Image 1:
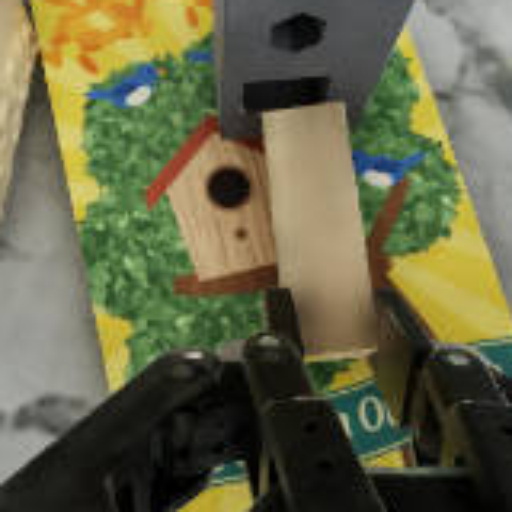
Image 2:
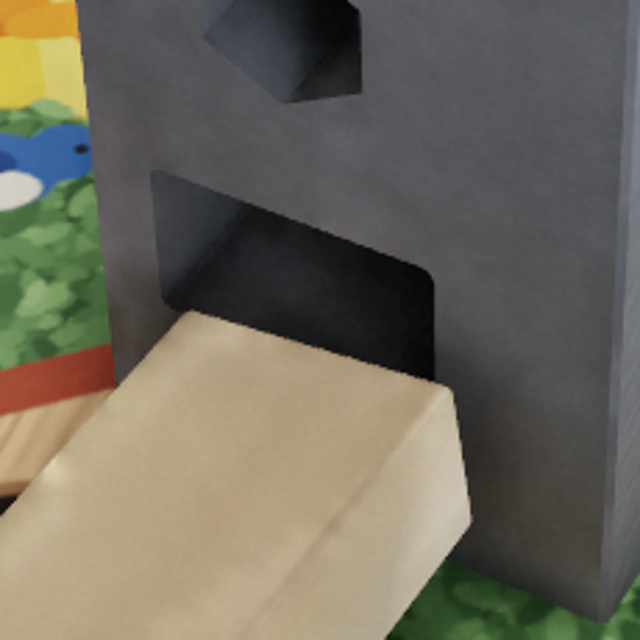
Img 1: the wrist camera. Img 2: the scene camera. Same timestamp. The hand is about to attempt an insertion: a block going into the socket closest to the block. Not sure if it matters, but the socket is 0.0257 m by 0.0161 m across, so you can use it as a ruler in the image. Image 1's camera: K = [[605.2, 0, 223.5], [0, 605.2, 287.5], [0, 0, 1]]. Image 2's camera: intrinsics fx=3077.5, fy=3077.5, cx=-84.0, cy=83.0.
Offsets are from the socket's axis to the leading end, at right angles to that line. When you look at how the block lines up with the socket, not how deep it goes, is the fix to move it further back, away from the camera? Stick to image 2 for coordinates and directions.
No
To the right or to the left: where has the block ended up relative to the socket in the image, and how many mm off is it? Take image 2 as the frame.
To the right, 8 mm
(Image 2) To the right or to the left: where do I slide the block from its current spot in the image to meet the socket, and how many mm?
To the left, 8 mm
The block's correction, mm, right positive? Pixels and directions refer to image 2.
-8 mm
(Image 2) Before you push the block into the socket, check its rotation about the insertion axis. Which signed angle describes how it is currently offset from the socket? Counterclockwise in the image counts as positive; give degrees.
+8°
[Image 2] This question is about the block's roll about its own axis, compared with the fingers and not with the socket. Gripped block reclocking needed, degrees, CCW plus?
-8°
